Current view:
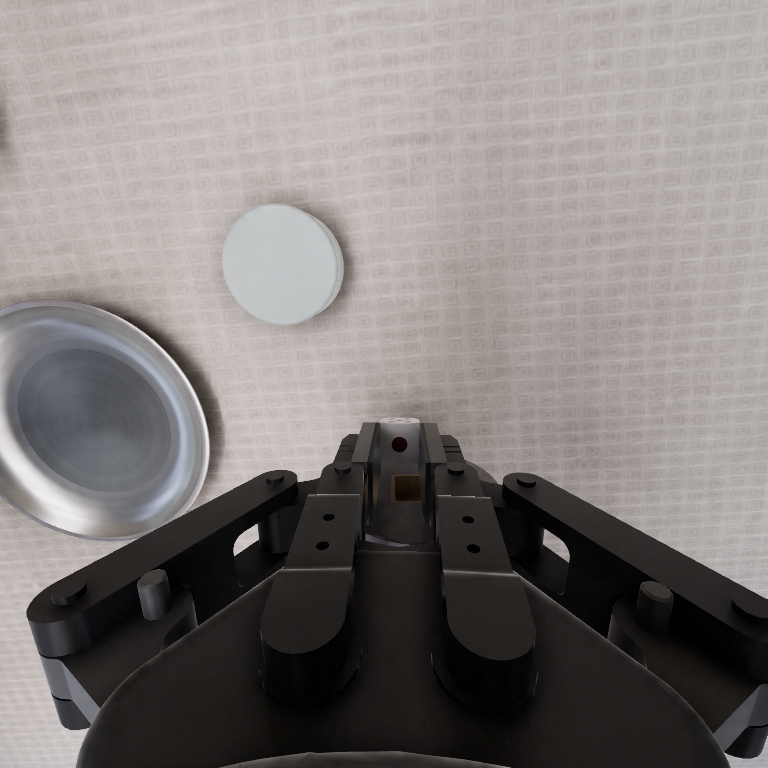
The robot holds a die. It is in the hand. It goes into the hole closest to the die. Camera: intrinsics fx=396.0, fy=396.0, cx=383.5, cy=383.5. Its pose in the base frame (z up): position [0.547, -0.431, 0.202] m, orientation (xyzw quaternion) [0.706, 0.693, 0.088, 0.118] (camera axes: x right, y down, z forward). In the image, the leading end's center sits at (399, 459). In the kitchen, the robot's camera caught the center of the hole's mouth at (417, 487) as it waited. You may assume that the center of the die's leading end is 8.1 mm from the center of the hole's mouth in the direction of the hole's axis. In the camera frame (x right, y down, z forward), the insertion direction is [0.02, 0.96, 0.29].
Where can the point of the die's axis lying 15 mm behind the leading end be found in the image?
(399, 423)

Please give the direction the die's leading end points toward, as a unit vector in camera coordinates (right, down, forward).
[0.01, 1.00, 0.08]

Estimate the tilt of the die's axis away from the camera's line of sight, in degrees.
74°

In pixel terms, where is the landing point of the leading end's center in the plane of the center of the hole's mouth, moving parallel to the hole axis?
(400, 477)

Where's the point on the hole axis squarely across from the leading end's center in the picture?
(417, 469)

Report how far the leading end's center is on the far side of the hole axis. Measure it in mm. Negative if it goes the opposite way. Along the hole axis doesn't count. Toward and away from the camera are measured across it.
8

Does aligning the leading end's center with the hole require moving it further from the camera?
No

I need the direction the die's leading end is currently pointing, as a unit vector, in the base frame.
[0.98, -0.01, 0.21]

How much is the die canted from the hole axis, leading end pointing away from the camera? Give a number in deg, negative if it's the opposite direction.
-12

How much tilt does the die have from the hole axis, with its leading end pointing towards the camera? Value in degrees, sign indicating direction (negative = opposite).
12

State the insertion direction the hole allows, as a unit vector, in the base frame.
[1.00, 0.00, 0.00]

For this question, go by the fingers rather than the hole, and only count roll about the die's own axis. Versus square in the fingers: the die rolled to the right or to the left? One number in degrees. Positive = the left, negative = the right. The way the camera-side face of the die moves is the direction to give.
0

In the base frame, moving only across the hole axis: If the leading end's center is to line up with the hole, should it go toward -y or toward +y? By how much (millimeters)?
+y, 7 mm

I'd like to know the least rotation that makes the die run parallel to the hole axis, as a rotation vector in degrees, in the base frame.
[0, 12, 0]
